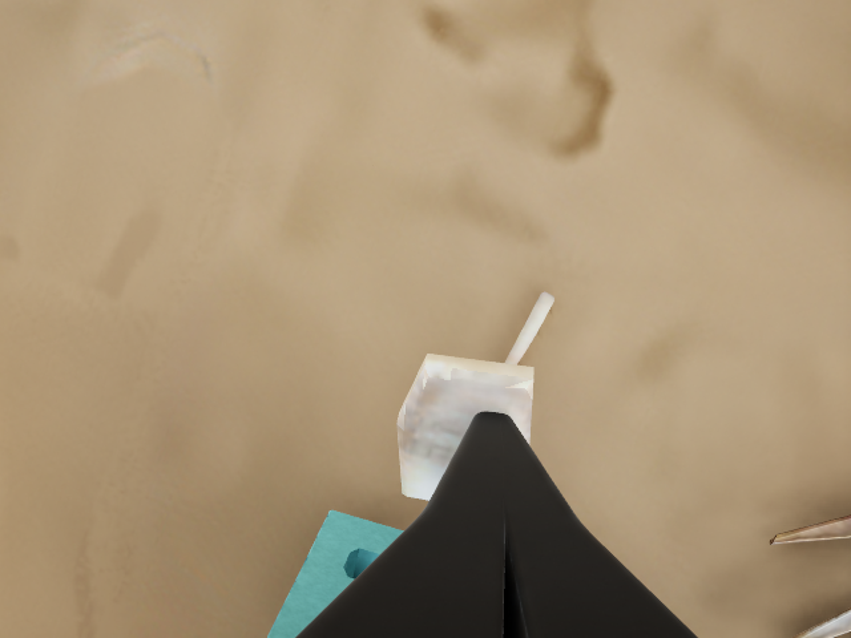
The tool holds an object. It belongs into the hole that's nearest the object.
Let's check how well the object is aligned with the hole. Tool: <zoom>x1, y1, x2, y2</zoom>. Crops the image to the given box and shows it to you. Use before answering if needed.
<zoom>160, 168, 630, 638</zoom>
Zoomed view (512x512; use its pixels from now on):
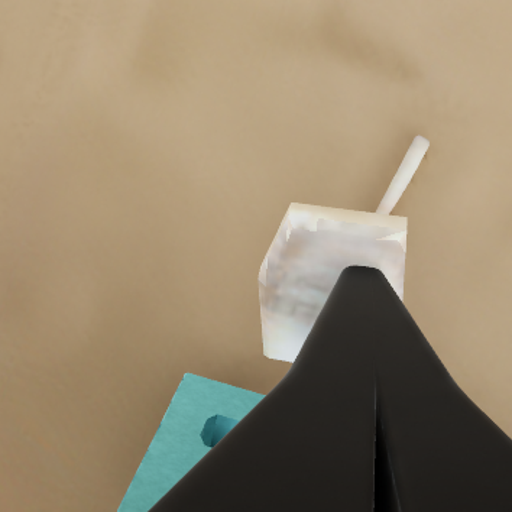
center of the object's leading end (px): (309, 359)
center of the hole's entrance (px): (267, 446)
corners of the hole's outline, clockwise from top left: (209, 411), (336, 449), (330, 483), (196, 443)
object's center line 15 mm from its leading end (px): (333, 282)
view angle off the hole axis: 48°
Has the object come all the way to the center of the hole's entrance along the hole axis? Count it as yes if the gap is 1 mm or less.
no
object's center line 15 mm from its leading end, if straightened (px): (333, 269)
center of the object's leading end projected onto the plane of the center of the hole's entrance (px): (272, 498)
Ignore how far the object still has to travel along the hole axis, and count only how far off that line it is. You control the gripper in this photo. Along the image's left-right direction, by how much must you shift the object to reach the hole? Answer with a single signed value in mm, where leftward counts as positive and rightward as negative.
+2.8 mm
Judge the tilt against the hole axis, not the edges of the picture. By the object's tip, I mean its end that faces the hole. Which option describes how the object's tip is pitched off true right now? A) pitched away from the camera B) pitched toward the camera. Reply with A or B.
A
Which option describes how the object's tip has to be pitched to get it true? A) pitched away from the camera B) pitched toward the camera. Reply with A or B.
B
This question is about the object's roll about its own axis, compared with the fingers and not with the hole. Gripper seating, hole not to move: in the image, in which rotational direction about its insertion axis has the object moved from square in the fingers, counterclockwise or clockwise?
Clockwise
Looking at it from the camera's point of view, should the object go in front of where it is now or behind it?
behind
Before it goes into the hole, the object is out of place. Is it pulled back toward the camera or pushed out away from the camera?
Pulled back
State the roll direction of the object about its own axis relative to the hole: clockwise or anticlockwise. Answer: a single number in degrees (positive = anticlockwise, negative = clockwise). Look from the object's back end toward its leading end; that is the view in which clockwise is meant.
5
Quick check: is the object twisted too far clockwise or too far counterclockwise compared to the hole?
counterclockwise
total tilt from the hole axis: 11°
